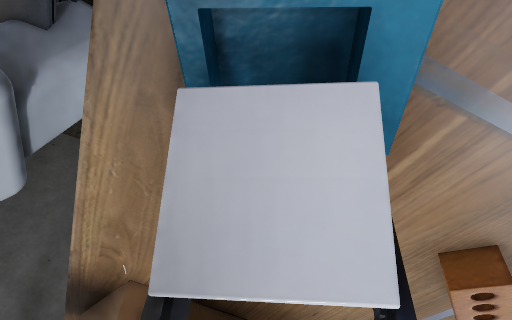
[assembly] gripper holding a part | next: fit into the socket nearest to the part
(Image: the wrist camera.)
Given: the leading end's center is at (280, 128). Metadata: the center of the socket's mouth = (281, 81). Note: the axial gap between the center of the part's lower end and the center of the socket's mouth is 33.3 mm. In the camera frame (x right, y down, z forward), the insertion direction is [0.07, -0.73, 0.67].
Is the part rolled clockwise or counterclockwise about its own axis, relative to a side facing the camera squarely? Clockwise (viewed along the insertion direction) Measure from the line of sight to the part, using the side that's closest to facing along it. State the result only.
counterclockwise
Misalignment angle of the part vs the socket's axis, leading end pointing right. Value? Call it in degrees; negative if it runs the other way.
-1
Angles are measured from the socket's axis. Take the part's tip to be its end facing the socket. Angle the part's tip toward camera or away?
away
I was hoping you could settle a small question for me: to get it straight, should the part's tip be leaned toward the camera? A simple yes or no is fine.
No
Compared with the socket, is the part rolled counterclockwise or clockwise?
counterclockwise
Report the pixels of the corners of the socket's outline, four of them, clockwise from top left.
(197, 8), (372, 6), (345, 136), (218, 134)
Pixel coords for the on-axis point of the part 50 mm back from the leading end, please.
(277, 253)
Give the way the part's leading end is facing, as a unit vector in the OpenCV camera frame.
[0.04, -0.94, 0.35]
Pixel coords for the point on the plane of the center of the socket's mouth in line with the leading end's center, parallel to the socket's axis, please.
(281, 81)
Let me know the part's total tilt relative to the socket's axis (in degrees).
22°
